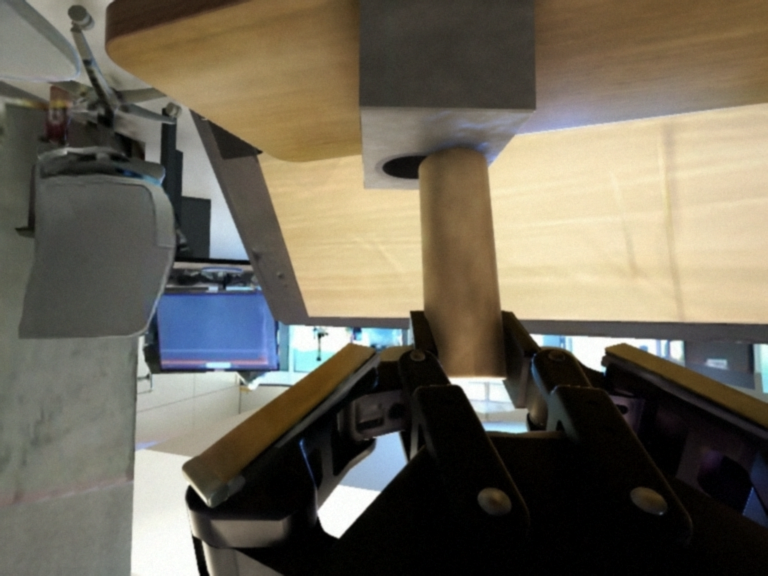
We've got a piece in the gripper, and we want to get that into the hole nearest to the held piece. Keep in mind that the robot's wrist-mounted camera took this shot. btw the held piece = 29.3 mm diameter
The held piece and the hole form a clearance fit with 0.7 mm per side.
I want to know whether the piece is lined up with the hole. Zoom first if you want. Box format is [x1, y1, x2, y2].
[250, 70, 570, 390]
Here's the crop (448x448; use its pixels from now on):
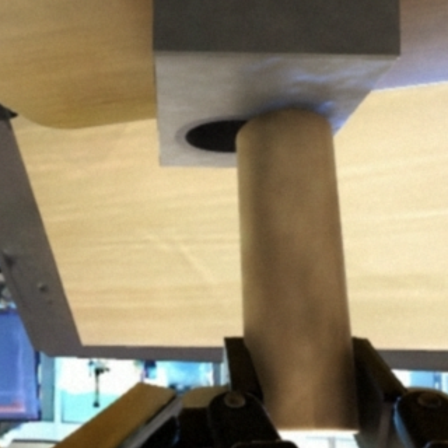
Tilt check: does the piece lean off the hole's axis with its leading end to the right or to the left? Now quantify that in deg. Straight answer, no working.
2° left
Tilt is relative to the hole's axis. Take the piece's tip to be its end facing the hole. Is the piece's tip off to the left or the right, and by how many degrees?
The left, 2°
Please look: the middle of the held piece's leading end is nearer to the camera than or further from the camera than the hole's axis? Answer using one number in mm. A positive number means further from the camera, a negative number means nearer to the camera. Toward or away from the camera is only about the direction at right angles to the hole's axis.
-9
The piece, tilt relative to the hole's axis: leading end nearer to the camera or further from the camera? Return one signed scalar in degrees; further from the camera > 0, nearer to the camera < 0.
+13
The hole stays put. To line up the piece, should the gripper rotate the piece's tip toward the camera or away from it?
Rotate the tip 13° toward the camera.
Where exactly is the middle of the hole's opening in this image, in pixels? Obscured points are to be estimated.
[232, 137]
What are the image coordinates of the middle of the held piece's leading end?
[283, 136]
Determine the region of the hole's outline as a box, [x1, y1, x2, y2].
[185, 119, 279, 152]
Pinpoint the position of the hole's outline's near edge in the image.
[229, 119]
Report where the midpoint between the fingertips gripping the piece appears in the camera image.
[291, 367]
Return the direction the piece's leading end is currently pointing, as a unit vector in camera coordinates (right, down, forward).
[-0.01, -0.96, 0.28]
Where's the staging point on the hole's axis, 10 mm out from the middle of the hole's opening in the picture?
[232, 167]
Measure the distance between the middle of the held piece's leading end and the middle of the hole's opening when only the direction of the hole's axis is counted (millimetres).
3
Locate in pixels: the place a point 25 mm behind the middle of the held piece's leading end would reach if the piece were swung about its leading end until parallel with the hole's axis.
[284, 216]
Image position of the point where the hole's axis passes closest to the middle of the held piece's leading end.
[232, 147]
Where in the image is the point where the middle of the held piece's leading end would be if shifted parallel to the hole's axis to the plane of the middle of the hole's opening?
[283, 125]
